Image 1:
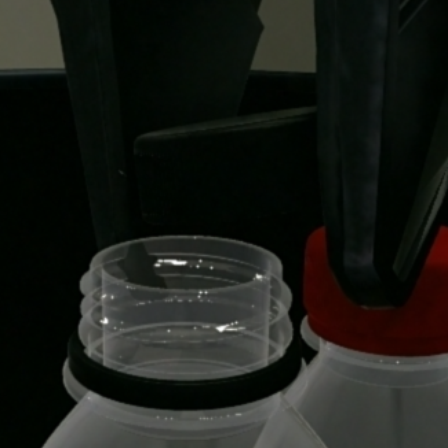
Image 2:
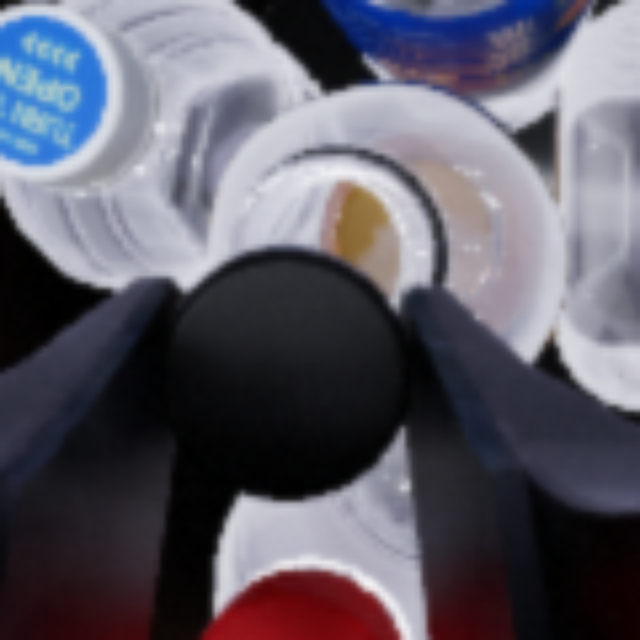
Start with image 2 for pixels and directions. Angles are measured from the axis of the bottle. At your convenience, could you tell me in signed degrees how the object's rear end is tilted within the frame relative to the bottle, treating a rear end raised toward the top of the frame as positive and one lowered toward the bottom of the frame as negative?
-2°
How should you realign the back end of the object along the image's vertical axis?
Tilt it up
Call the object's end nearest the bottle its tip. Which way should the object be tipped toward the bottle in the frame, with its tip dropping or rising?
dropping
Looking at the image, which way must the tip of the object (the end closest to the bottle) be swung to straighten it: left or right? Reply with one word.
right
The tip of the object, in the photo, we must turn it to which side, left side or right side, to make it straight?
right
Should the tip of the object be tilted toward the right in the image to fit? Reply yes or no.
yes
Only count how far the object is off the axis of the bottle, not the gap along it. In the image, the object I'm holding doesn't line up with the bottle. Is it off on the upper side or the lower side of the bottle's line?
lower
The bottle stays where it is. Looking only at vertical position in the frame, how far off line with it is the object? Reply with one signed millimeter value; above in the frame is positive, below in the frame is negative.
-13.3 mm
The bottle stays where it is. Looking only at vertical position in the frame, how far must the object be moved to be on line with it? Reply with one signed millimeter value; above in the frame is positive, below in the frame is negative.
+13.3 mm
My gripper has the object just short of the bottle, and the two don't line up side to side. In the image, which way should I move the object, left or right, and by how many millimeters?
Right, 2.7 mm
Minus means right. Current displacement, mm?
2.7 mm
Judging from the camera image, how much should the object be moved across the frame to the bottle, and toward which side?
2.7 mm toward the right
